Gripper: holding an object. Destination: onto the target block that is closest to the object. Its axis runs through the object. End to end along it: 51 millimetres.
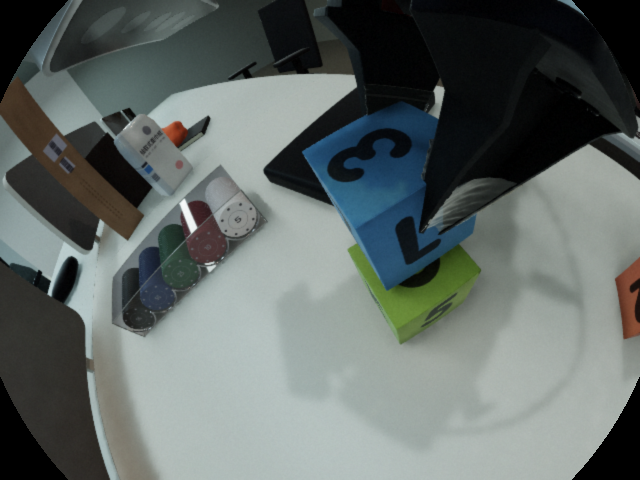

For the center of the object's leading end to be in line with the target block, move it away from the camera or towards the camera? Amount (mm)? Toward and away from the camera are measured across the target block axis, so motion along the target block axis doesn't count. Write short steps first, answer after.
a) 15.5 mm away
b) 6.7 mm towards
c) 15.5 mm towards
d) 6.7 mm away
Lower end at (404, 226), target block at (412, 259)
Gap along the axis ≈ 6.2 mm
Pushed straight on, it lands at (405, 233)
Its miss has a component of 26.5 px away from the camera
Scale that way ≈ 1.71 px/mm
Offset = 26.5 / 1.71 = 15.5 mm
Answer: c
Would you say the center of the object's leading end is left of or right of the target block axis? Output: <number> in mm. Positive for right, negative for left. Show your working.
Lower end at (404, 226), target block at (412, 259)
Gap along the axis ≈ 6.2 mm
Pushed straight on, it lands at (405, 233)
Its miss has a component of 5.8 px left
Scale that way ≈ 1.95 px/mm
Offset = 5.8 / 1.95 = 3.0 mm
Answer: -3.0
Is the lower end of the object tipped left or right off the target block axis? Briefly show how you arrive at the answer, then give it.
Lower end at (404, 226)
50 mm back along its center line: (383, 145)
If it were straight, that would be at (392, 142)
The difference has a component of 9.5 px left
At about 2.84 px/mm, that's 9.5 / 2.84 = 3.3 mm
Its upper end leans asin(3.3 / 50) = 4° that way, so its lower end points right
Answer: Right
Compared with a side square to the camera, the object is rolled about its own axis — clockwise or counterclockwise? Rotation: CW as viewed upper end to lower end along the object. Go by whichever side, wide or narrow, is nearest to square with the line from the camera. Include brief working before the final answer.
Across its lower end, its midline runs from (362, 252) to (442, 201)
Square to the camera, that would run from (357, 236) to (451, 215)
So it's rolled about 24° counterclockwise
Answer: Counterclockwise
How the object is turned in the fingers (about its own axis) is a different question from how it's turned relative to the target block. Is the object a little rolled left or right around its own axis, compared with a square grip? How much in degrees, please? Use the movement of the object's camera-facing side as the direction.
Right, 9°
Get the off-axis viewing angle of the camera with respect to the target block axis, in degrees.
28°
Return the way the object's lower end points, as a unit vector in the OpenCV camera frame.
[0.40, 0.51, 0.76]
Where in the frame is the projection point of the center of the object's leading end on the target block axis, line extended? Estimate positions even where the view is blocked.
(412, 252)
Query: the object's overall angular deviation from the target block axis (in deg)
4°
